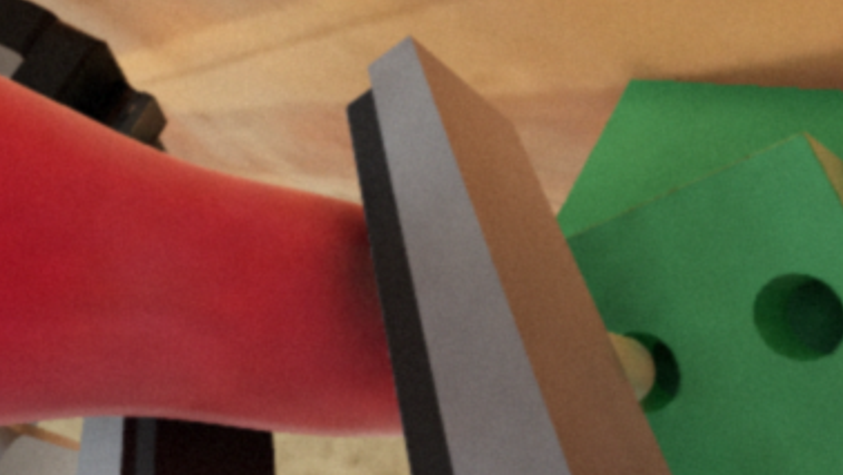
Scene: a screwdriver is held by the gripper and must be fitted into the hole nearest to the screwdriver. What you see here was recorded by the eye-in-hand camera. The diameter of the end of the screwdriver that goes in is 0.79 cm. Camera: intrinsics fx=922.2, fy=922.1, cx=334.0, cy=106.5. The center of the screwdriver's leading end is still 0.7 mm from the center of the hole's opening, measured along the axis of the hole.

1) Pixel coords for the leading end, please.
[623, 370]
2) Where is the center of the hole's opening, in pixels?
[639, 372]
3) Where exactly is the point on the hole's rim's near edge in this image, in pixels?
[679, 366]
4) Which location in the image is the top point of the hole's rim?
[630, 332]
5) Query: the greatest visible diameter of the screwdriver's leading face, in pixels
68 px
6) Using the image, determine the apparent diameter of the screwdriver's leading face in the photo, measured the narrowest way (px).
62 px
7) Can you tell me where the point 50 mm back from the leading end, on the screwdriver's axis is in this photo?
[368, 322]
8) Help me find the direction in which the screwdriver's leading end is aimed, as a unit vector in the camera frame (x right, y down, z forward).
[0.64, 0.28, 0.72]
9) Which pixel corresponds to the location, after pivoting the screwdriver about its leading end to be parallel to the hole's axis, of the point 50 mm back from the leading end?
[397, 404]
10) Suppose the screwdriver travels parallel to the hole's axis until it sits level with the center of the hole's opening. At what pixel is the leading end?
[625, 369]
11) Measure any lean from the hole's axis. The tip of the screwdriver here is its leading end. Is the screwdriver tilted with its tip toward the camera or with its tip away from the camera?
It's tilted 2° with its tip toward the camera.
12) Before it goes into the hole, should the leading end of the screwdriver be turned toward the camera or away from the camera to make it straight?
away
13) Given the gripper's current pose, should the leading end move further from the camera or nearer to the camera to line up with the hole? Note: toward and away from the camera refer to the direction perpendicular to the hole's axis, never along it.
Nearer
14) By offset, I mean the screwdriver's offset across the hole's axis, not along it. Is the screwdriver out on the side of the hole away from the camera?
Yes
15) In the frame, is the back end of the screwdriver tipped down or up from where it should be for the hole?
up
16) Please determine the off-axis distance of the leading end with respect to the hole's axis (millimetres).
1.7 mm
